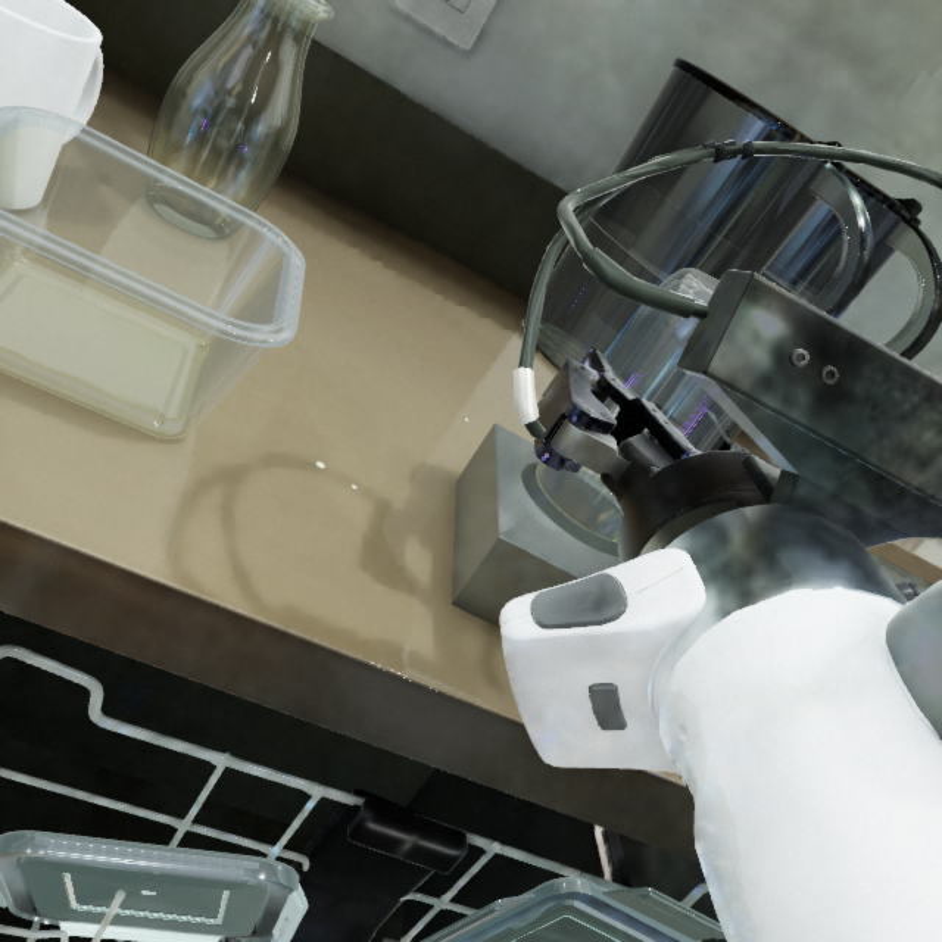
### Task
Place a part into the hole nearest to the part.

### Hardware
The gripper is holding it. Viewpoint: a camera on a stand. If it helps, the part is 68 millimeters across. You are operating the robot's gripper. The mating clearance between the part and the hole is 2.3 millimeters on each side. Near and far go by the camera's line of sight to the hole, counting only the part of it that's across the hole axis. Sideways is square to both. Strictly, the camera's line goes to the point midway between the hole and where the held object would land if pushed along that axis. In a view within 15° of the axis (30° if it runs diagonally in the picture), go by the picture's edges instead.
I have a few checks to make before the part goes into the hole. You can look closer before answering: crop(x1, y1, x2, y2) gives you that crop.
crop(460, 360, 730, 630)
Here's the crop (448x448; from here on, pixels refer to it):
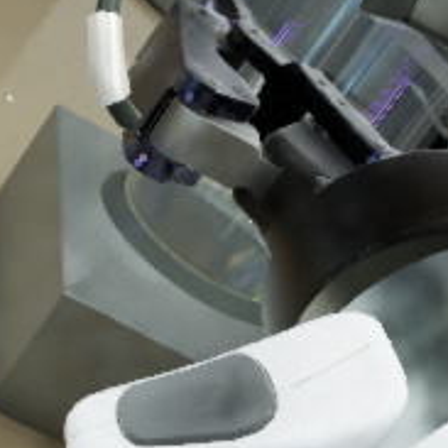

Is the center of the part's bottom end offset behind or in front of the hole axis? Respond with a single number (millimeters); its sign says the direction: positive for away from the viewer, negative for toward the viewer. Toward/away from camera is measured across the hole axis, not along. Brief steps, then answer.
Bottom at [209, 236], hole at [200, 245]
Gap along the axis ≈ 2.3 mm
Pushed straight in, it lands at [205, 241]
Its miss has a component of 6.5 px away from the viewer
Scale that way ≈ 1.19 px/mm
Offset = 6.5 / 1.19 = 5.5 mm
Final answer: 5.5

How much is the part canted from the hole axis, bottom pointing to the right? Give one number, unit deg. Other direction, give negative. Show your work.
Bottom at [209, 236]
50 mm back along its center line: [301, 110]
If it were straight, that would be at [303, 111]
The difference has a component of 1.5 px to the left
At about 3.37 px/mm, that's 1.5 / 3.37 = 0.4 mm
Its rear end leans asin(0.4 / 50) = 0° that way
Final answer: 0

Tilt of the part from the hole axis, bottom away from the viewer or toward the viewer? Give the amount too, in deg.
Away, 1°

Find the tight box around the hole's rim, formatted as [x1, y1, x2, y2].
[100, 170, 297, 326]

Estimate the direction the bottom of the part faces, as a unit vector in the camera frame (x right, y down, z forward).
[-0.50, 0.76, 0.41]

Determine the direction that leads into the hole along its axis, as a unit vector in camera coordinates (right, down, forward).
[-0.51, 0.76, 0.40]
